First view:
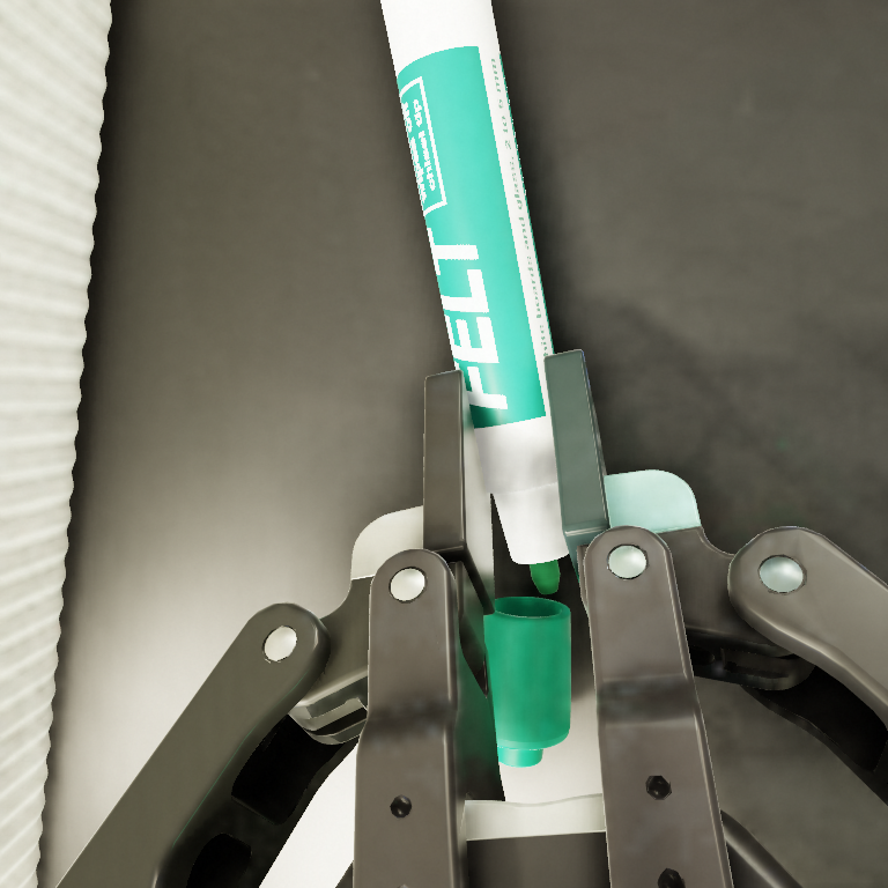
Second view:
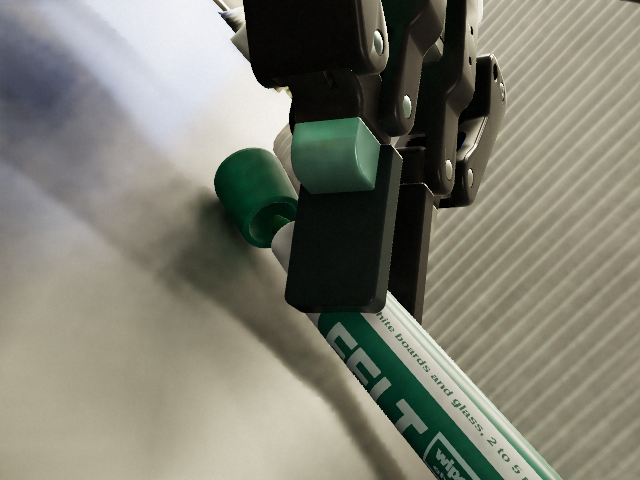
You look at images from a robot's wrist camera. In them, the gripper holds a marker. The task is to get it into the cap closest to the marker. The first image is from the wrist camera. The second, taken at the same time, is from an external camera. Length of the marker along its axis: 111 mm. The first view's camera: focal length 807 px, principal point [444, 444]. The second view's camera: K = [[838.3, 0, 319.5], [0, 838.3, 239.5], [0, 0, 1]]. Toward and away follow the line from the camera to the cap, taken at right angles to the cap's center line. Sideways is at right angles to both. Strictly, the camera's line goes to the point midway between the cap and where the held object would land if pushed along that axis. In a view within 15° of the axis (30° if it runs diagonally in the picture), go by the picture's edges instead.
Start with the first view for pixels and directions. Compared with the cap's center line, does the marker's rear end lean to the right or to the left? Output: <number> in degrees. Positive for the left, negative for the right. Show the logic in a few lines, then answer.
Leading end at [549, 592]
50 mm back along its center line: [497, 323]
If it were straight, that would be at [563, 318]
The difference has a component of 65.9 px to the left
At about 5.62 px/mm, that's 65.9 / 5.62 = 11.7 mm
Its rear end leans asin(11.7 / 50) = 14° that way, so its leading end points to the right
Final answer: 14
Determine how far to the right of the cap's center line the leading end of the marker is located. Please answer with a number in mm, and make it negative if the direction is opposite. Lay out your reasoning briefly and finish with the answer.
Leading end at [549, 592], cap at [527, 607]
Gap along the axis ≈ 3.5 mm
Pushed straight in, it lands at [548, 610]
Its miss has a component of 20.6 px to the right
Scale that way ≈ 5.44 px/mm
Offset = 20.6 / 5.44 = 3.8 mm
Final answer: 3.8
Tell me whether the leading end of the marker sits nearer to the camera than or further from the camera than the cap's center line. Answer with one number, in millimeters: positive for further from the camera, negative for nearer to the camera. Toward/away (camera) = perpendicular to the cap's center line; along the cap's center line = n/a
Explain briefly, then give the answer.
The first view: leading end at [549, 592], cap at [527, 607]
The second view: leading end at [274, 219], cap at [274, 223]
Let g be the gap along the axis, d the offset away from the first view's camera, and s the offset to the right in the first view
s ≈ 3.8 mm
In the first view it looks 2.9 mm out along the axis: 0.97 g + 0.26 d = 2.9
In the second view it looks 0.5 mm across the axis (right is positive): -0.97 d - 0.26 s = 0.5
Solving: g = 3.4 mm, d = -1.5 mm
Final answer: -1.5
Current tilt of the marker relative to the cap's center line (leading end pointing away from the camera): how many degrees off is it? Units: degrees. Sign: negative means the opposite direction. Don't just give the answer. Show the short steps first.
If it were straight, the marker would be seen about 76° from end-on
It's seen about 73° from end-on
Its rear end leans 76 - 73 = 3° nearer to the camera, so its leading end points further from the camera
Final answer: 3
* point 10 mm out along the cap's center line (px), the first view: [530, 554]
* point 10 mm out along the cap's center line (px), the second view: [289, 245]
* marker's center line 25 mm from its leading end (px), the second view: [331, 285]
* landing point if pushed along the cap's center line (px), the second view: [269, 212]
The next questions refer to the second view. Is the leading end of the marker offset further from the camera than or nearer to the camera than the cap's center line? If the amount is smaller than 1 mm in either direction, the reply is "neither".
nearer
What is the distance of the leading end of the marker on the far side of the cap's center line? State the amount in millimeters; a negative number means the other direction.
-4.1
